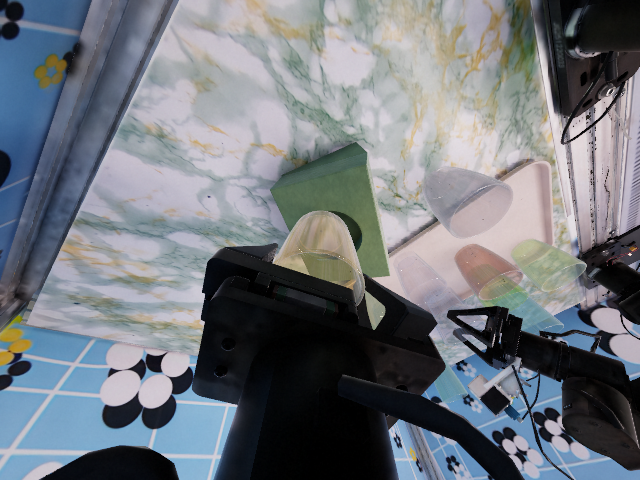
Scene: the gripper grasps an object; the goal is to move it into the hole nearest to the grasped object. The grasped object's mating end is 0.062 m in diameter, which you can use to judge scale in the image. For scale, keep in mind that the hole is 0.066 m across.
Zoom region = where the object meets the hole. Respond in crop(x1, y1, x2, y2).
crop(240, 160, 370, 290)
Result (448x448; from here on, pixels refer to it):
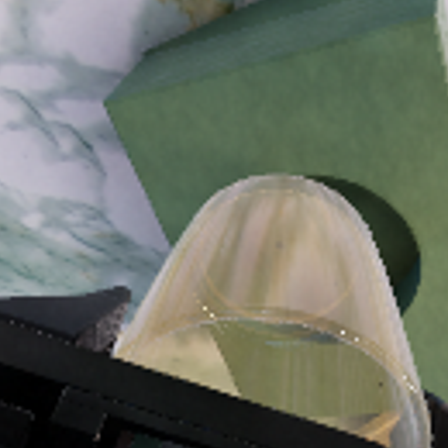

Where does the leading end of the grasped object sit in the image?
(279, 253)

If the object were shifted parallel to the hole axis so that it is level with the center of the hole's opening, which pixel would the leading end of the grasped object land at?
(287, 230)

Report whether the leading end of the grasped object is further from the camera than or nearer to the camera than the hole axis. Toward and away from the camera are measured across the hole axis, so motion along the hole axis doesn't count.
nearer

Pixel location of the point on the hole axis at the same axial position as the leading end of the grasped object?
(311, 289)

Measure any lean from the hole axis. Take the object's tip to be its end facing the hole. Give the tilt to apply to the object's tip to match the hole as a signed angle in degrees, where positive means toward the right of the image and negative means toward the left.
+7°

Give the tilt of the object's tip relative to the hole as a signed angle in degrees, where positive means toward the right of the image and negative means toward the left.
-7°

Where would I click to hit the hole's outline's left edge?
(219, 236)

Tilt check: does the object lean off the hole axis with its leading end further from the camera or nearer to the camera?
further
